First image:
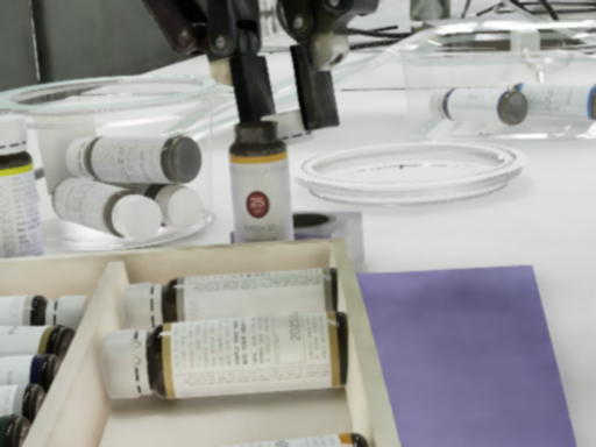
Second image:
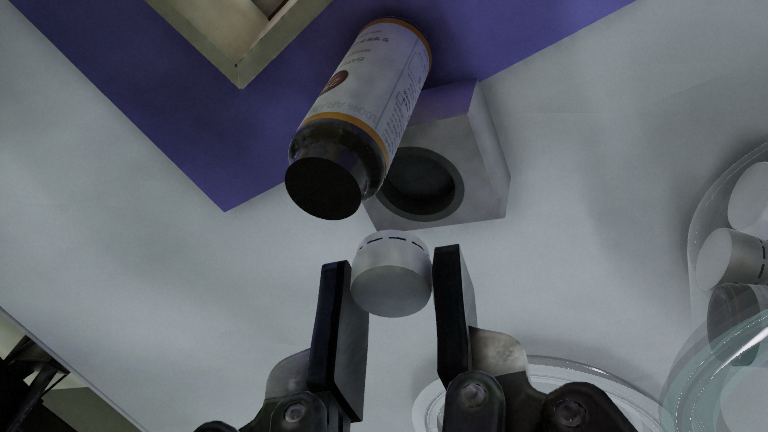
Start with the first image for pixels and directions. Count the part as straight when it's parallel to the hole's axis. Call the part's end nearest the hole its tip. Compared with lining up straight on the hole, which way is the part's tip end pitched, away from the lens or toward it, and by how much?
Toward the lens, 7°
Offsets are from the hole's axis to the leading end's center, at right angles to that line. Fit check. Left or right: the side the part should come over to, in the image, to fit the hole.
Right
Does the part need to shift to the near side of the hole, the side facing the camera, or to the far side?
far
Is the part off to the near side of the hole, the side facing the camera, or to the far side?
near
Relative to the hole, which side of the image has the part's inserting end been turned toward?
Right
